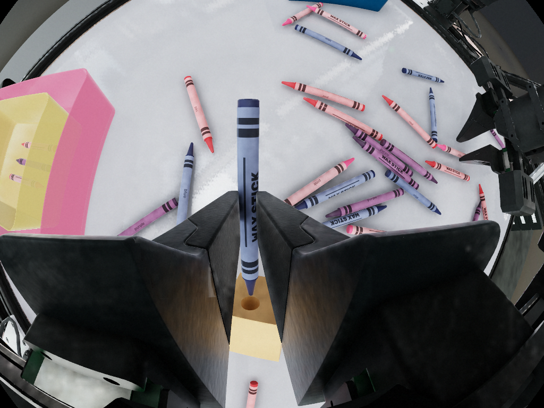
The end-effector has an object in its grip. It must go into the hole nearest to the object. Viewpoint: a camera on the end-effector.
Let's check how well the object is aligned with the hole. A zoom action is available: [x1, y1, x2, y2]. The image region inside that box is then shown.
[200, 240, 300, 340]
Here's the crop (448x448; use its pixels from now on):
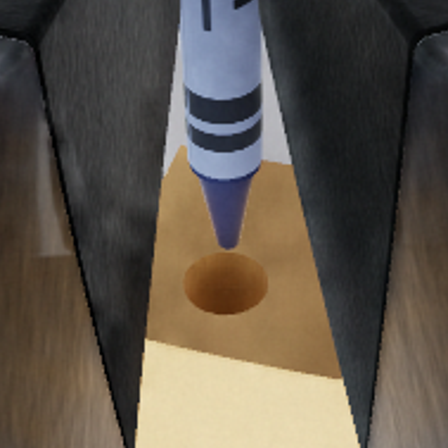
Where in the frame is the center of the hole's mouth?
(225, 282)
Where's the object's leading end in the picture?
(228, 244)
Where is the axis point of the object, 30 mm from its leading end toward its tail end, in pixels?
(221, 38)
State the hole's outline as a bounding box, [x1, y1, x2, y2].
[183, 252, 268, 314]
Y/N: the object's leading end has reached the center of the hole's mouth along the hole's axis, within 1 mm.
no
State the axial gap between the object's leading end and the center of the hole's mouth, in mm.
4 mm
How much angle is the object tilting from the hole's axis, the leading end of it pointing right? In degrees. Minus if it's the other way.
0
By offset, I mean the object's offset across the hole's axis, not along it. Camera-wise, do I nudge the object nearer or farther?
nearer
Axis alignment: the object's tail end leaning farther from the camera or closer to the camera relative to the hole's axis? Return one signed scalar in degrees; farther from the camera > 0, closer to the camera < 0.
0
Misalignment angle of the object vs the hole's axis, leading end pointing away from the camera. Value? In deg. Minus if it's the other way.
0
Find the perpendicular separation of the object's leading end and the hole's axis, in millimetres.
2 mm
